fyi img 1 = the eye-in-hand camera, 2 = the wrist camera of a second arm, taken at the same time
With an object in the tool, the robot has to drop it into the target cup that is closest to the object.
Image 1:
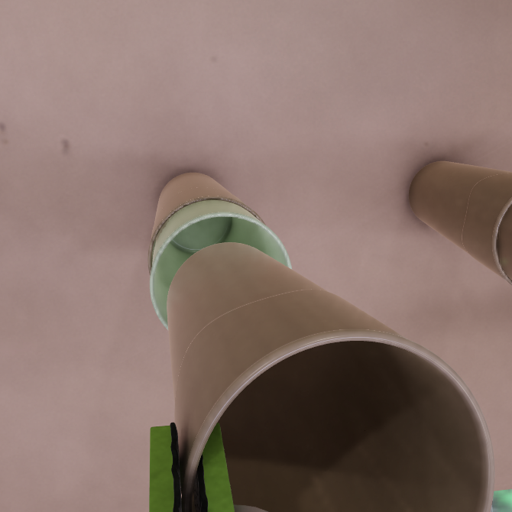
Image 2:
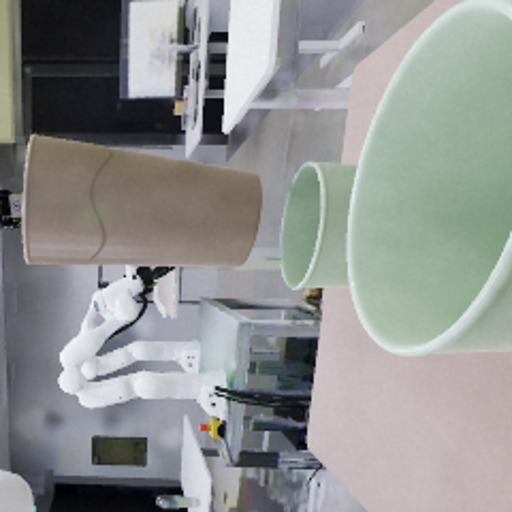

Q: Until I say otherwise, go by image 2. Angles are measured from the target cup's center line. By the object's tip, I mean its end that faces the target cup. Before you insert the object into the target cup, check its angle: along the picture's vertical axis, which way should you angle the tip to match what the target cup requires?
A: Up
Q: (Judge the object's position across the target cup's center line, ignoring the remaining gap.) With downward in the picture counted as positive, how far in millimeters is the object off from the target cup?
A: -4.1 mm
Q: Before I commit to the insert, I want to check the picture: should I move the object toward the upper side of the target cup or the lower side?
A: Move it toward the lower side in the picture.
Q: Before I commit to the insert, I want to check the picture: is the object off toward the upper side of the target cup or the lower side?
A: It's off toward the upper side in the picture.
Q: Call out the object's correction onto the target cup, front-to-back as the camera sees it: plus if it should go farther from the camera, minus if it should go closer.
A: -3.0 mm
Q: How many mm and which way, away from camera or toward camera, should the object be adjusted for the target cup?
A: 3.0 mm toward the camera.
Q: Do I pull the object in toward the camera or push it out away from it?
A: Pull it in toward the camera, 3.0 mm.
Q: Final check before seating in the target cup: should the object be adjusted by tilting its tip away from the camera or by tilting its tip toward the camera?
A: It should be adjusted by tilting its tip 3° toward the camera.
